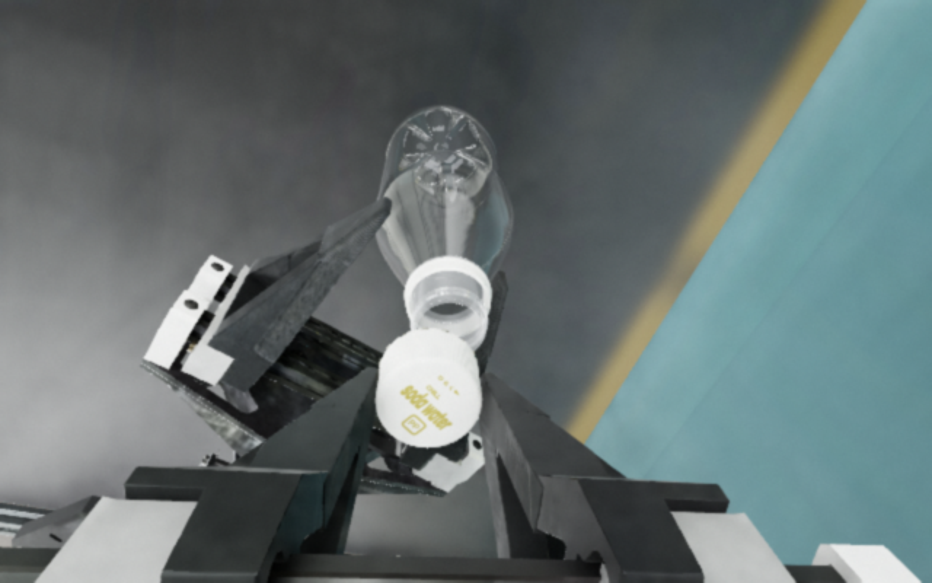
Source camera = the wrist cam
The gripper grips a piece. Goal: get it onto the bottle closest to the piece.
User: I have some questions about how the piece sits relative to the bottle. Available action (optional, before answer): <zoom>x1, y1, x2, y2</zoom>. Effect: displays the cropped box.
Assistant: <zoom>360, 280, 540, 460</zoom>
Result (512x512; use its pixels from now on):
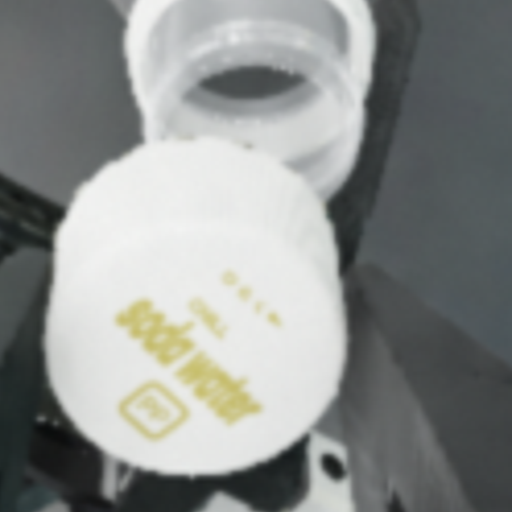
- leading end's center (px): [196, 260]
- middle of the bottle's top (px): [255, 143]
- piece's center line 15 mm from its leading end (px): [197, 339]
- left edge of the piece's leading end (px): [53, 265]
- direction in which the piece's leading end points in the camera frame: [-0.07, -0.38, 0.92]
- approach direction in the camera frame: [-0.05, -0.53, 0.85]
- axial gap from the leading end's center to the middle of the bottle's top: 16.8 mm

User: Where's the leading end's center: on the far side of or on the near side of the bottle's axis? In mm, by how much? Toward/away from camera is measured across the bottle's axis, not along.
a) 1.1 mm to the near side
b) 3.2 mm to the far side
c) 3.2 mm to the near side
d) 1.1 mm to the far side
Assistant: b

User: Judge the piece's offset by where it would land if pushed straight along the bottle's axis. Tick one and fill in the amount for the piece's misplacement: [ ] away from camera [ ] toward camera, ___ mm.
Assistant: Away from camera, 3.2 mm

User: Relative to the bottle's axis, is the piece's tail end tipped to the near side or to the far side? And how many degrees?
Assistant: near side, 9 deg

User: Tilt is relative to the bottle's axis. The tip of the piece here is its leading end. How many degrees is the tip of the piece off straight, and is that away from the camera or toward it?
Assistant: 9°, away from the camera
